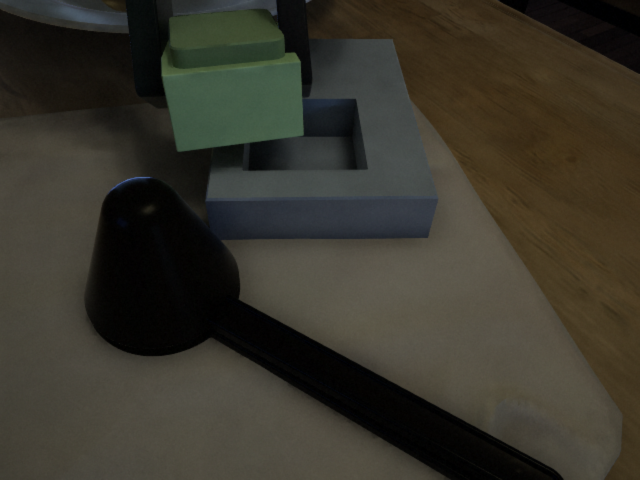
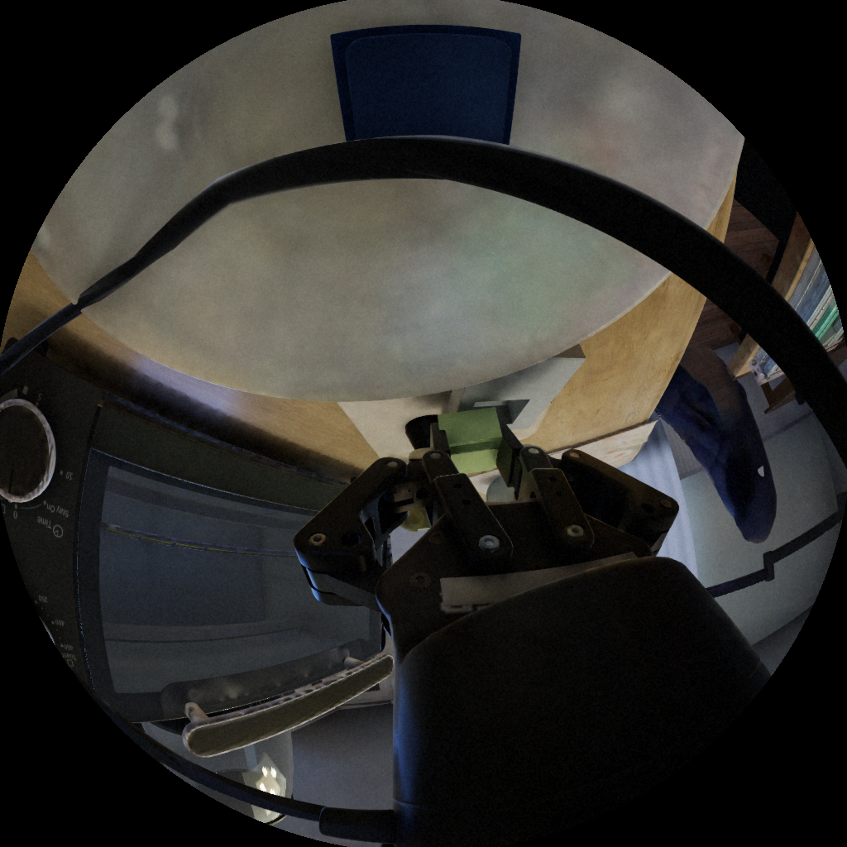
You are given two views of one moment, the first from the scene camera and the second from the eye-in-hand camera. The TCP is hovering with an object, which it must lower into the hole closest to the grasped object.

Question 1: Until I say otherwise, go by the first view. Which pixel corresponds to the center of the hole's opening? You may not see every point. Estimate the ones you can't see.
(303, 131)

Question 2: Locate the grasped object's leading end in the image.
(234, 116)

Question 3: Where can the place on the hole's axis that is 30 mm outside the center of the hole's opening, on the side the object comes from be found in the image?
(305, 30)

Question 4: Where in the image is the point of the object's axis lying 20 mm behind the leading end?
(225, 42)

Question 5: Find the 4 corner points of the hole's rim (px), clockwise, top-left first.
(247, 98), (356, 98), (368, 169), (242, 170)

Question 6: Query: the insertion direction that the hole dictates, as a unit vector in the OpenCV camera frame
[-0.03, 0.67, 0.74]

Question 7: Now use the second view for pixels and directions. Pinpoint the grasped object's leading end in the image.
(466, 426)

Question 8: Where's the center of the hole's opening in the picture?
(495, 414)

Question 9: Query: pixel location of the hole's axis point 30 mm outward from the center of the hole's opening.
(506, 461)

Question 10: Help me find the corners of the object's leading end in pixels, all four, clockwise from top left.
(437, 414), (495, 406), (492, 437), (442, 443)

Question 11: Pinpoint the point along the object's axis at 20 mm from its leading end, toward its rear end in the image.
(472, 456)

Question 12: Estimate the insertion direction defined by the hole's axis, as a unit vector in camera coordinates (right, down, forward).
[-0.10, -0.90, 0.42]

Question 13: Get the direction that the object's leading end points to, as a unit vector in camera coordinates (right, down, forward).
[-0.07, -0.82, 0.57]

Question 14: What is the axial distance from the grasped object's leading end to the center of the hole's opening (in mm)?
6.1 mm

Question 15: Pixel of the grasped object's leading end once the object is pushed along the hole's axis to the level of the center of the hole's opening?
(465, 417)

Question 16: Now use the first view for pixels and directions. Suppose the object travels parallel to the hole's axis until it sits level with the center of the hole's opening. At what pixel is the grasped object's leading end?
(236, 135)

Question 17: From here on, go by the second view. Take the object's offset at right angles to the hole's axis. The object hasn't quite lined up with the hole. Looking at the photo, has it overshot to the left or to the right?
It has overshot to the left.

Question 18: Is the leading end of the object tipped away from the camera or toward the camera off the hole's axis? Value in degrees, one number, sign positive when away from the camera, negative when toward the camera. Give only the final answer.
+9.8

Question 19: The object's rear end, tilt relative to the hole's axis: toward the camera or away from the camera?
toward

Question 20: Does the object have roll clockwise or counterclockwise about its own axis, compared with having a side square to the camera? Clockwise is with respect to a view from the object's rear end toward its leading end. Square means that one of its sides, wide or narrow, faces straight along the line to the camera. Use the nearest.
clockwise

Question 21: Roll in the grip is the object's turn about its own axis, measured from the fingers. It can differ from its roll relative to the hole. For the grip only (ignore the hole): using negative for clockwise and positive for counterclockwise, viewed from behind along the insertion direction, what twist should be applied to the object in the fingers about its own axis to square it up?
-8.8°

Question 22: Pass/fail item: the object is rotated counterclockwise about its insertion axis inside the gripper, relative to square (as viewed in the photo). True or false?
True

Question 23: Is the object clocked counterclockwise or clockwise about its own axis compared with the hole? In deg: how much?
counterclockwise, 10.4 deg

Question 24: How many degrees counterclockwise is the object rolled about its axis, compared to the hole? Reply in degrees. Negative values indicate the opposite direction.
+10.4

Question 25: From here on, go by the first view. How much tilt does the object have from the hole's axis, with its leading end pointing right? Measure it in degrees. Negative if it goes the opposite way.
+2.1

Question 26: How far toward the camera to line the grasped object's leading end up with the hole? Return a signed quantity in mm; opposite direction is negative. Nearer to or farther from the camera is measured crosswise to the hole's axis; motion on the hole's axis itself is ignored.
-0.8

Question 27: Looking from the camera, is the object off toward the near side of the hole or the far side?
Near side

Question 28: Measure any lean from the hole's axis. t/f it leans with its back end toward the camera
false
